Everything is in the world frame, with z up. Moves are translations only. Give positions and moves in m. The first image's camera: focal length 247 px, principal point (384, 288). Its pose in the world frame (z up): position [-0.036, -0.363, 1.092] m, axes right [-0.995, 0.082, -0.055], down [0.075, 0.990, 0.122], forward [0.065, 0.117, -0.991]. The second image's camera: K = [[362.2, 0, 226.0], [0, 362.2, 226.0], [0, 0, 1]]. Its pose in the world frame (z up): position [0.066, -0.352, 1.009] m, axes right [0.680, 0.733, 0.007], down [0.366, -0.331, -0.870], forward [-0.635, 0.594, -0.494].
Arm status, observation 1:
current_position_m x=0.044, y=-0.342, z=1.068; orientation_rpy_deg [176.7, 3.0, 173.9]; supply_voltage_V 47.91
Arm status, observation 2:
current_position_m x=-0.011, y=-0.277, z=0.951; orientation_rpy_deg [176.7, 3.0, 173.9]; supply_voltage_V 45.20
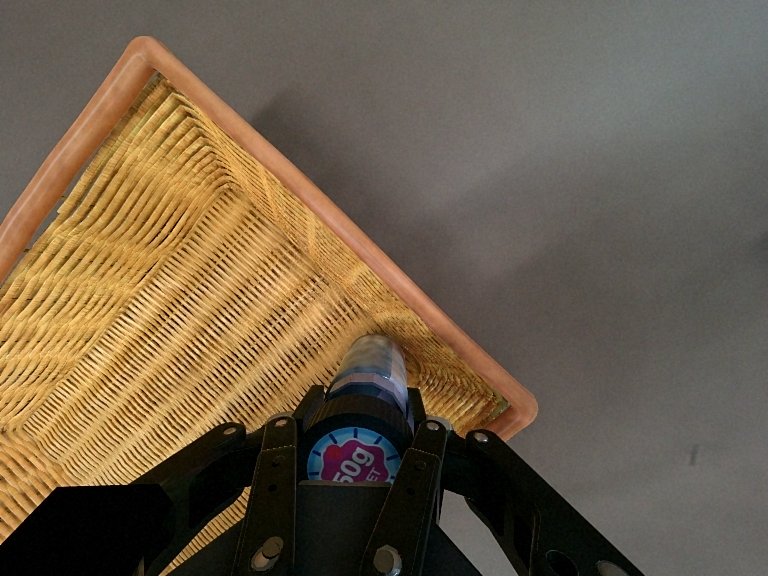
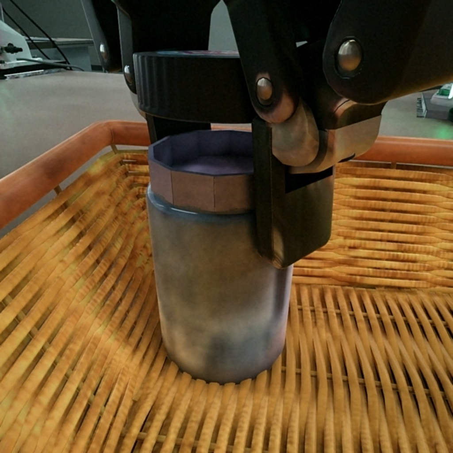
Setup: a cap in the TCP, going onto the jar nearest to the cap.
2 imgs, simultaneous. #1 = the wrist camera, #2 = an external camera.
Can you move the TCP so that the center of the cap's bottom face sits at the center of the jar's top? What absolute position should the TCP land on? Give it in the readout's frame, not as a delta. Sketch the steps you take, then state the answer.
Now at x=-0.011, y=-0.277, z=0.951
Move by x=-0.001, y=-0.002, z=-0.012
x: -0.011 - 0.001 = -0.012
y: -0.277 - 0.002 = -0.279
z: 0.951 - 0.012 = 0.939
Answer: x=-0.012, y=-0.279, z=0.939
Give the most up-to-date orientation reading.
[176.7, 3.0, 173.9]
